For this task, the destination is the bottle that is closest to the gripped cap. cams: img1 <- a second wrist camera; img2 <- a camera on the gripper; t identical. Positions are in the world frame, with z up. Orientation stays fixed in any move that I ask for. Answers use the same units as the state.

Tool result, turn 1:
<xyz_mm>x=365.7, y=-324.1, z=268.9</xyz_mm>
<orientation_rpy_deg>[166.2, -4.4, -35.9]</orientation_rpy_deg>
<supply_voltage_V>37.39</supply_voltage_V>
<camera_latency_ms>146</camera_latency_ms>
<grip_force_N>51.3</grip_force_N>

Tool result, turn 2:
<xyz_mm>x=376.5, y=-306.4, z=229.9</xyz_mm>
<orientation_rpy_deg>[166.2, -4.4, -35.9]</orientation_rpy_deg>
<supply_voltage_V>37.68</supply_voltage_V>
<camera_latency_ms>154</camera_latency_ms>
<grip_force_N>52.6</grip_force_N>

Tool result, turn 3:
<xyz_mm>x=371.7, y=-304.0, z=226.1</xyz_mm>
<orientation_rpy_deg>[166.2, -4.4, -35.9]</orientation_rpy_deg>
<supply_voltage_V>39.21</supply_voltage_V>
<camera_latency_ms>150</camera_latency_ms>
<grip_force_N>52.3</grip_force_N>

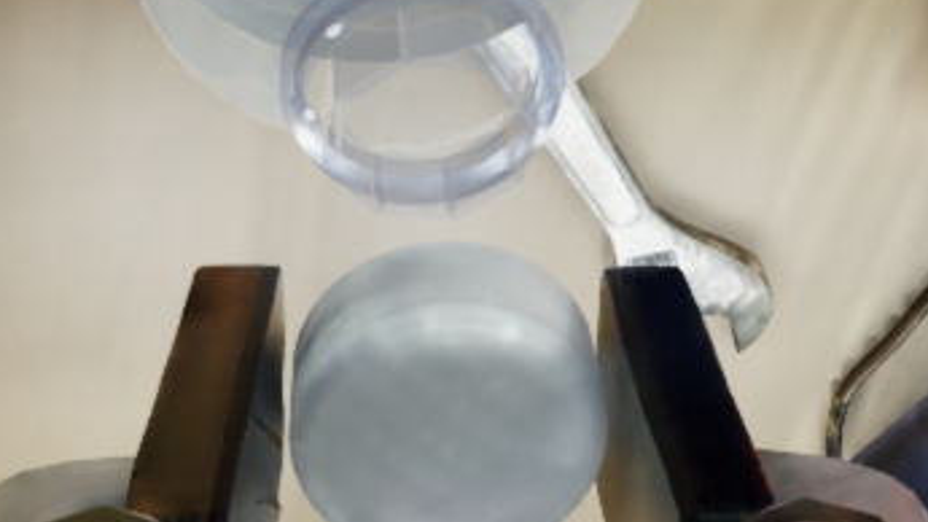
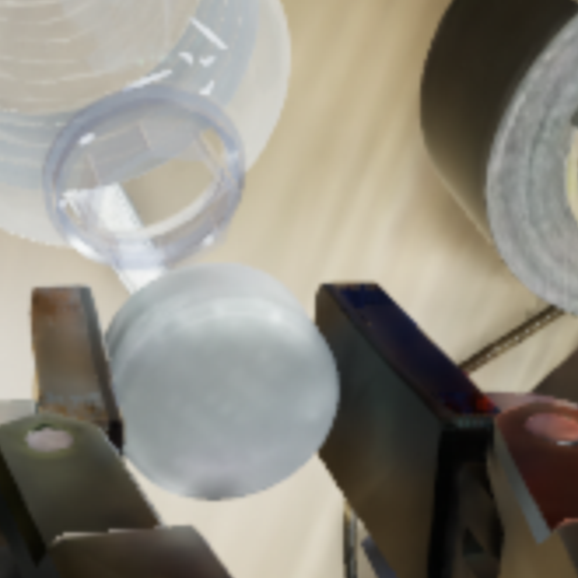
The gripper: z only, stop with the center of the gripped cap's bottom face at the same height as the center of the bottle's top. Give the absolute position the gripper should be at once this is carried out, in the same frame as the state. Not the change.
x=371.7, y=-304.0, z=197.3
